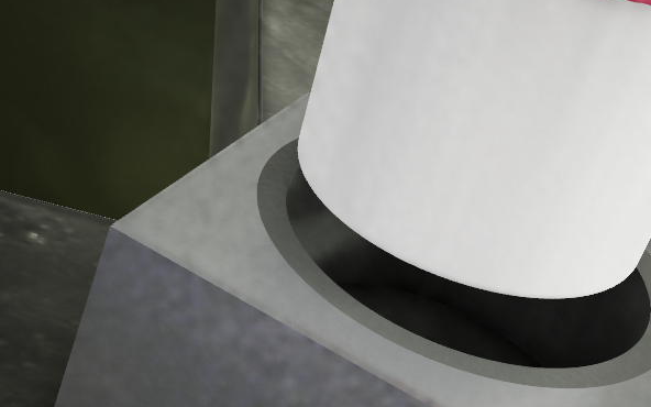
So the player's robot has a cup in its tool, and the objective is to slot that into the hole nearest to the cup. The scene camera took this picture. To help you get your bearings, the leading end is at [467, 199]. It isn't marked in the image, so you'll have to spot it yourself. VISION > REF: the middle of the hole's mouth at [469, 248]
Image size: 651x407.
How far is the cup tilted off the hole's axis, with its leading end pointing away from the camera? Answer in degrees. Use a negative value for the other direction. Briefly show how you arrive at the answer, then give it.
If it were straight, the cup would be seen about 62° from end-on
It's seen about 64° from end-on
Its tail end leans 64 - 62 = 2° farther from the camera, so its leading end points closer to the camera
Final answer: -2
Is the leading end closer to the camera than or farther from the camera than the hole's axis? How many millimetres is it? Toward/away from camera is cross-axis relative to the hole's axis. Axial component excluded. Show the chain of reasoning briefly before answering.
Leading end at [467, 199], hole at [469, 248]
Gap along the axis ≈ 6.8 mm
Pushed straight in, it lands at [455, 229]
Its miss has a component of 12.2 px farther from the camera
Scale that way ≈ 2.53 px/mm
Offset = 12.2 / 2.53 = 4.8 mm
Final answer: farther, 4.8 mm
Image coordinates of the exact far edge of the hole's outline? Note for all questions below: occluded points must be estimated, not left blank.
[501, 167]
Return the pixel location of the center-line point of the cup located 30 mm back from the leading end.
[518, 62]
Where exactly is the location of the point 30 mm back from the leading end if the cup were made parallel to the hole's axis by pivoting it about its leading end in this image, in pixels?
[521, 65]
